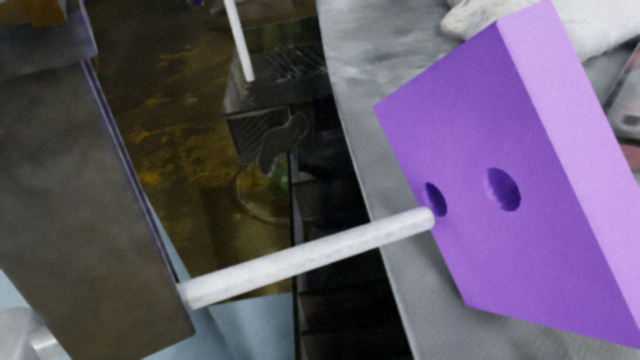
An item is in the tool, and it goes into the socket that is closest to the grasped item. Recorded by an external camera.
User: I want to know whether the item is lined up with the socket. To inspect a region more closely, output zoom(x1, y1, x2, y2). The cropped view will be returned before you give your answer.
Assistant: zoom(320, 120, 490, 290)
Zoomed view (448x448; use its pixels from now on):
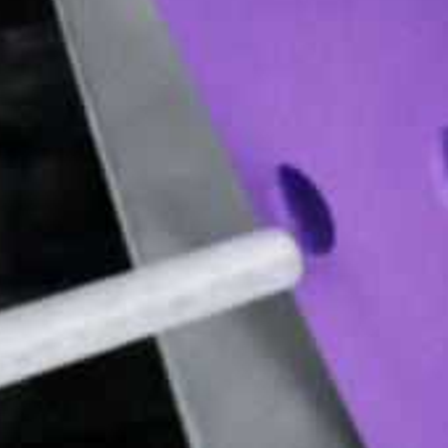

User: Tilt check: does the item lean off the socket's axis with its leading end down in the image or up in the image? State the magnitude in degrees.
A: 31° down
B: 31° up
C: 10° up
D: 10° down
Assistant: D

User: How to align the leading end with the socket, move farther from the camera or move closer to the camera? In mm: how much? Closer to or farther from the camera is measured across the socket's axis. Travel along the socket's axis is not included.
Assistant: farther, 0.2 mm

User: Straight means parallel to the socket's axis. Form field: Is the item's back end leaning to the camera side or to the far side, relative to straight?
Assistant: The back end leans 7° to the camera side.

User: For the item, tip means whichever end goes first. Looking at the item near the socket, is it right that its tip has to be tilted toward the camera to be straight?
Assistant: Yes

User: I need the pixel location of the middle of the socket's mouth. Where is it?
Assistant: x=300, y=209

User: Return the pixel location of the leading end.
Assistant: x=286, y=255

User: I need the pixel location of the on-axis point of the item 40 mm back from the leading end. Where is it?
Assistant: x=45, y=330

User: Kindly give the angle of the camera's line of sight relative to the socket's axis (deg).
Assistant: 60°

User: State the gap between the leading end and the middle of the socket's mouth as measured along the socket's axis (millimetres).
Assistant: 6.0 mm

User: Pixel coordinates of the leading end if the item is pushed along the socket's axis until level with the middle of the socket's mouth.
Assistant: x=317, y=237

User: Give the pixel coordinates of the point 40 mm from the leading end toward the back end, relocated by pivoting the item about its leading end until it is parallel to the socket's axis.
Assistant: x=56, y=384
